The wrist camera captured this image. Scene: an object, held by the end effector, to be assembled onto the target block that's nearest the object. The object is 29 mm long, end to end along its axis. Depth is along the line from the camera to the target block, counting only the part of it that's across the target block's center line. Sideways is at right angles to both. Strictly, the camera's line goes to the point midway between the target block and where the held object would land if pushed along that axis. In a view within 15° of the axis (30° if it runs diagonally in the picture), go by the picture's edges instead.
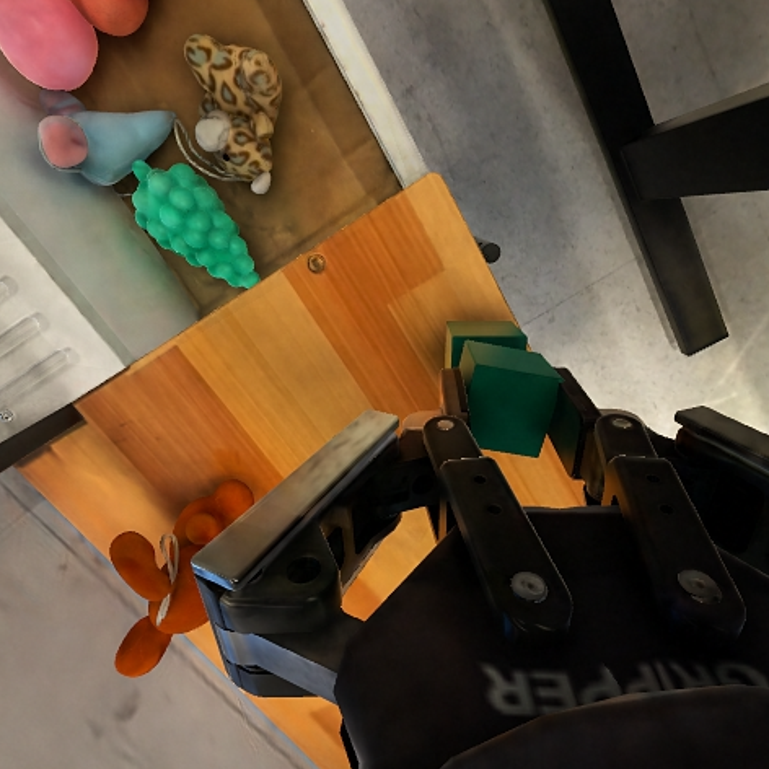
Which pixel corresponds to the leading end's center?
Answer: [493, 382]
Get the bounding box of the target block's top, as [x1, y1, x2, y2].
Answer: [449, 336, 528, 408]
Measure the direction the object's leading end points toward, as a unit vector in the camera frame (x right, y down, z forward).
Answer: [0.00, -0.39, 0.92]
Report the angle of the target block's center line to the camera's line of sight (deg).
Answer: 21°
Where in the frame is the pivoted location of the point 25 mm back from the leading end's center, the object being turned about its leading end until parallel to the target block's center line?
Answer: [506, 407]
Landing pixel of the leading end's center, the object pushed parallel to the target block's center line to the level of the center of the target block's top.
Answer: [490, 376]
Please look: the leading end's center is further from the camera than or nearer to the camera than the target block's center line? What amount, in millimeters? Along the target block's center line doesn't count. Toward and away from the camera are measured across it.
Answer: further, 1.8 mm
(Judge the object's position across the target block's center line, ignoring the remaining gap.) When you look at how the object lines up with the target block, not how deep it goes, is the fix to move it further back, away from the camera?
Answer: No
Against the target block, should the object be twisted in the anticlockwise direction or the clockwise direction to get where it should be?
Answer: anticlockwise
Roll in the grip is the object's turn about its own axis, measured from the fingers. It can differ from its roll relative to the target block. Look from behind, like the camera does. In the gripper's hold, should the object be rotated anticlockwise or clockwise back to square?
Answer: It should be rotated anticlockwise by 12 degrees.
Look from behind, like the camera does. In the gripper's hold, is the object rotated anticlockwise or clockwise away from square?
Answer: It's rotated clockwise by 12 degrees.
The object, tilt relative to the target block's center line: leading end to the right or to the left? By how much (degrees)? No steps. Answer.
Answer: 0°
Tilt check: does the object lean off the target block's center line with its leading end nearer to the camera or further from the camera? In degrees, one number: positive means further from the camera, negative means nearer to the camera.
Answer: -1
